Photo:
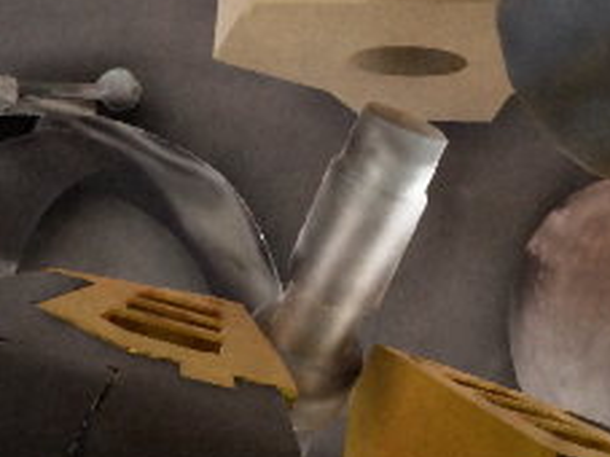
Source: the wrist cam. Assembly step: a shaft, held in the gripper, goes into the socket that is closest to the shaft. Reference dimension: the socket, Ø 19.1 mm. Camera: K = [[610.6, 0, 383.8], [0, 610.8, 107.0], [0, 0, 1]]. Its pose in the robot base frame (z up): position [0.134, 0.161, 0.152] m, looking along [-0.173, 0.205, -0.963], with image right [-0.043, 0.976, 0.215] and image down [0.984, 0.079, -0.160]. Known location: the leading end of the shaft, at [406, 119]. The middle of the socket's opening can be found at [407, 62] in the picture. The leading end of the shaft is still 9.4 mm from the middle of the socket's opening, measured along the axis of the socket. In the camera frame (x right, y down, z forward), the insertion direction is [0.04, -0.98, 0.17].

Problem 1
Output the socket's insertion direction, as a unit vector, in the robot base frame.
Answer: [-1.00, 0.00, 0.00]

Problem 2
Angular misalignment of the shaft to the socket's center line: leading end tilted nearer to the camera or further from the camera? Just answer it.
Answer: nearer

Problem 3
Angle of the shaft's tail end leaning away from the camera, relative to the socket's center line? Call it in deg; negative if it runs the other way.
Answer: 19

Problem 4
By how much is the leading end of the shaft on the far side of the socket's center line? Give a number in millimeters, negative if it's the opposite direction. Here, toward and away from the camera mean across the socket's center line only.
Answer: -1.8

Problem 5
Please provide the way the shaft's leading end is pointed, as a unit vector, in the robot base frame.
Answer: [-0.88, 0.28, 0.38]

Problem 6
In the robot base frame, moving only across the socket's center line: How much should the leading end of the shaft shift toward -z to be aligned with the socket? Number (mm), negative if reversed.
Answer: 1.8

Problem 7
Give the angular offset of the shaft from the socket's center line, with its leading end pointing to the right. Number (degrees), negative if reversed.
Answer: 22

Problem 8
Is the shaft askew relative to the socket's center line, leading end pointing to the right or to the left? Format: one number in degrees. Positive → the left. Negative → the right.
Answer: -22

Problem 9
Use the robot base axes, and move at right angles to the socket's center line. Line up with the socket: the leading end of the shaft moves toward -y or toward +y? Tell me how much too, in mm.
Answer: 0.3 mm +y
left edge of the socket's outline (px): [346, 60]
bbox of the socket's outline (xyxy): [347, 46, 468, 76]
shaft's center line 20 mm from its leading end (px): [355, 234]
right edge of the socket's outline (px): [469, 65]
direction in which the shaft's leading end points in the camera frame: [0.40, -0.90, -0.16]
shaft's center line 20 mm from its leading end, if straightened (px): [401, 254]
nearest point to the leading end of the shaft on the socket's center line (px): [405, 121]
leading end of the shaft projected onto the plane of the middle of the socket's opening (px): [408, 60]
